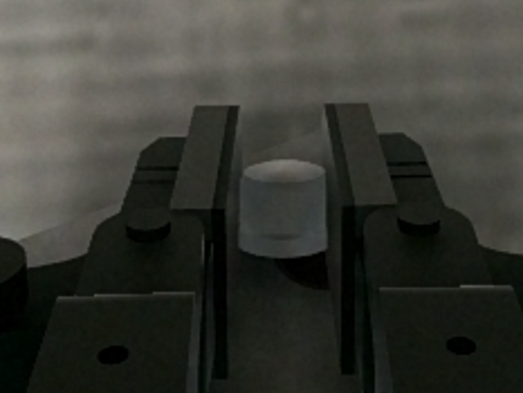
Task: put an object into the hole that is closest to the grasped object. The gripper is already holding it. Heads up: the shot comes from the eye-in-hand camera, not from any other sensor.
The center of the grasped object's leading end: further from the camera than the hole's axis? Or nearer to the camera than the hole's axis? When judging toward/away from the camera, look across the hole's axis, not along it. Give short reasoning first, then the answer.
Leading end at (284, 241), hole at (328, 249)
Gap along the axis ≈ 3.8 mm
Pushed straight in, it lands at (284, 260)
Its miss has a component of 10.9 px nearer to the camera
Scale that way ≈ 4.77 px/mm
Offset = 10.9 / 4.77 = 2.3 mm
=> Nearer
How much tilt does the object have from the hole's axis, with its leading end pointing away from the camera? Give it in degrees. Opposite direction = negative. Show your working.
If it were straight, the object would be seen about 47° from end-on
It's seen about 71° from end-on
Its tail end leans 71 - 47 = 24° further from the camera, so its leading end points nearer to the camera
=> -24
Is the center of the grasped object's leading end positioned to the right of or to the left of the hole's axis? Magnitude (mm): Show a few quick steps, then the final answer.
Leading end at (284, 241), hole at (328, 249)
Gap along the axis ≈ 3.8 mm
Pushed straight in, it lands at (284, 260)
Its miss has a component of 43.9 px to the left
Scale that way ≈ 6.63 px/mm
Offset = 43.9 / 6.63 = 6.6 mm
=> 6.6 mm left
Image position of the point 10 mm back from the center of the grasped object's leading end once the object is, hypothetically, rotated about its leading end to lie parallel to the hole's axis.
(283, 187)
